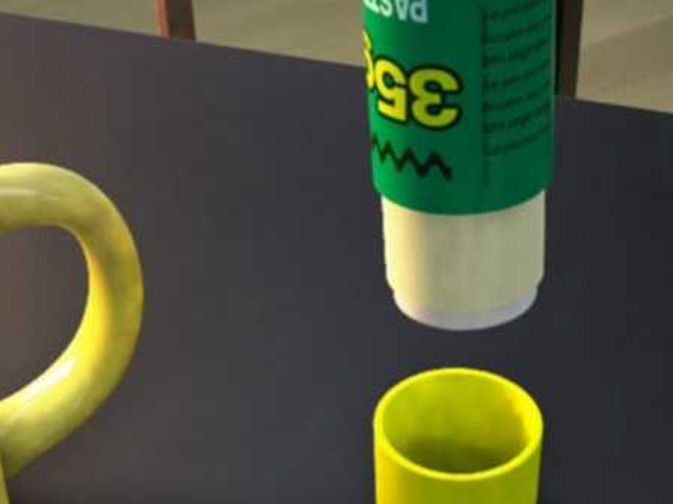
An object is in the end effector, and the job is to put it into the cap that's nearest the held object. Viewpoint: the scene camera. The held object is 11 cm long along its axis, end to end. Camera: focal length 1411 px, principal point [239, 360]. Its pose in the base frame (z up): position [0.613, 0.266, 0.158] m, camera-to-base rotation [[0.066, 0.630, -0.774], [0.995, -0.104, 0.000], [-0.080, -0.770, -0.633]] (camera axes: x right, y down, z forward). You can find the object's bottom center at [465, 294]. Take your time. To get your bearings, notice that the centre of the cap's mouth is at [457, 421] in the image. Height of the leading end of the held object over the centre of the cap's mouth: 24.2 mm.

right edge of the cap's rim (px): [534, 424]
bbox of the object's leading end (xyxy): [394, 259, 536, 332]
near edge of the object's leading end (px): [463, 332]
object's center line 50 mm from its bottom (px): [458, 21]
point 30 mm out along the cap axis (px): [460, 290]
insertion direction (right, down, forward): [0.08, 0.77, 0.63]
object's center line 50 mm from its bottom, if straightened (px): [471, 34]

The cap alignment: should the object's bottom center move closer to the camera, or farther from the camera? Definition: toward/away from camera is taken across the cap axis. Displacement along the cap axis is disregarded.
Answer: closer

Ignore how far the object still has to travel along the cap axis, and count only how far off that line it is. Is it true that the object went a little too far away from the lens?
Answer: Yes

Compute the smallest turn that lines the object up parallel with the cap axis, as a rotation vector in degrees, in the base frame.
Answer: [-1, 6, 0]

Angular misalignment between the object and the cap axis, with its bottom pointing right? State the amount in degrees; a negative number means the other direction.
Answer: 2

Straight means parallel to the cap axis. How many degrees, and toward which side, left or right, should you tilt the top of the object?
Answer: 2 degrees, right

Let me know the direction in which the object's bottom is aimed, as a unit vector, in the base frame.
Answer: [0.11, 0.02, -0.99]

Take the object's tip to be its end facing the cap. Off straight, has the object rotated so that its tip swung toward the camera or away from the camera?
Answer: Toward the camera

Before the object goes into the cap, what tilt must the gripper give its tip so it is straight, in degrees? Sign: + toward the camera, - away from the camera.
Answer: -6°
